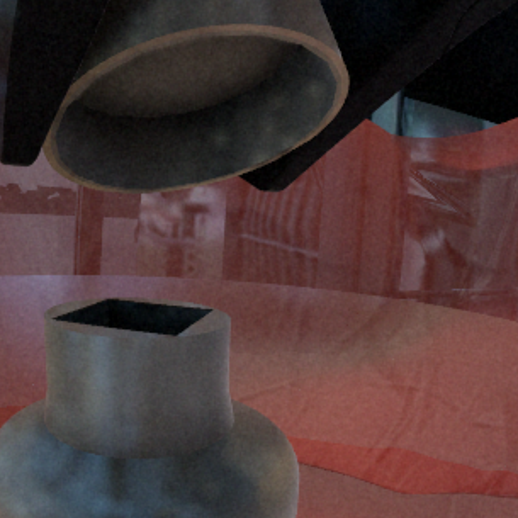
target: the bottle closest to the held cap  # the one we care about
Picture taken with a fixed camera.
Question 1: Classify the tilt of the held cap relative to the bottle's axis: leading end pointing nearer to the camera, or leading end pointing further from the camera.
nearer
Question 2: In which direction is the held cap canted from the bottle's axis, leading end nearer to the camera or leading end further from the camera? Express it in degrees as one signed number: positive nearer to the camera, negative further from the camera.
21
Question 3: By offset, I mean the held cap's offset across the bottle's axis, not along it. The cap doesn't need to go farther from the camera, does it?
Yes, it does.
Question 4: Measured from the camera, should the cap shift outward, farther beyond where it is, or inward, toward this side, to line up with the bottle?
Outward
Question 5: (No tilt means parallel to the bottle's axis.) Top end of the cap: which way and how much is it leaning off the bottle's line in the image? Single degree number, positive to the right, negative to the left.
-15°
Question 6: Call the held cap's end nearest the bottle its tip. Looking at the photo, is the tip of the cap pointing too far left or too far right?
It's pointing too far right.
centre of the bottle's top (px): x=137, y=314
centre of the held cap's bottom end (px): x=199, y=127
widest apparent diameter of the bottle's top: 187 px
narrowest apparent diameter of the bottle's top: 41 px
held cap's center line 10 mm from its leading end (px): x=185, y=65
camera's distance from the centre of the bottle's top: 8.4 cm
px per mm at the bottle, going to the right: 6.0
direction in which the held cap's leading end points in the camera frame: [0.29, 0.94, -0.19]
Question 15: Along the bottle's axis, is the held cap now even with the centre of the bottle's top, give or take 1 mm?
no
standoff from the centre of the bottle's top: 28 mm
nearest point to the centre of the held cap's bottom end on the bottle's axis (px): x=145, y=142
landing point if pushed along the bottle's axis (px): x=188, y=345
